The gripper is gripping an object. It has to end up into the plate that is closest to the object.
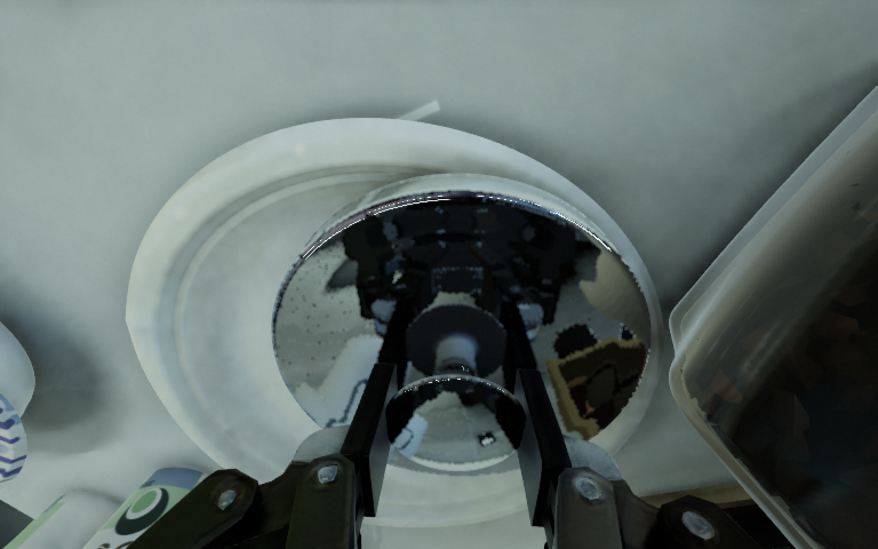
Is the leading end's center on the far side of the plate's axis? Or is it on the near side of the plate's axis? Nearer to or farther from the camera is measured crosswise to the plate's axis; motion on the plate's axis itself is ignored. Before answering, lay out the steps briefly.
Leading end at (455, 342), plate at (395, 396)
Gap along the axis ≈ 3.1 mm
Pushed straight in, it lands at (455, 337)
Its miss has a component of 65.7 px to the near side
Scale that way ≈ 1.76 px/mm
Offset = 65.7 / 1.76 = 37.3 mm
Answer: Near side

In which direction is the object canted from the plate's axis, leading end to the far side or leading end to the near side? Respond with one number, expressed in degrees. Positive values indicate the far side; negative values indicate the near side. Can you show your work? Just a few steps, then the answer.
If it were straight, the object would be seen about 40° from end-on
It's seen about 41° from end-on
Its rear end leans 41 - 40 = 1° to the far side, so its leading end points to the near side
Answer: -1

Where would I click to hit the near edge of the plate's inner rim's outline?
(410, 165)

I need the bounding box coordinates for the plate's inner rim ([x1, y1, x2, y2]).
[161, 163, 631, 518]

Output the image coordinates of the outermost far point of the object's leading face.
(438, 444)

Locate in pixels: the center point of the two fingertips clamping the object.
(454, 386)

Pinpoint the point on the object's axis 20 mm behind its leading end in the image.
(455, 382)

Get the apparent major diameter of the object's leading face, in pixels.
347

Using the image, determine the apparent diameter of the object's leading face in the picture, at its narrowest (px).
272

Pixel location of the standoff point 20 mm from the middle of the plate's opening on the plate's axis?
(387, 436)

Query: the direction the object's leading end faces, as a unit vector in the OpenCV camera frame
[0.05, -0.51, 0.86]

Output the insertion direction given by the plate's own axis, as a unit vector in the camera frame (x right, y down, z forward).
[0.05, -0.49, 0.87]

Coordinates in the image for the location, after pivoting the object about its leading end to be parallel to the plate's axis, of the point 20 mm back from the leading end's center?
(455, 381)
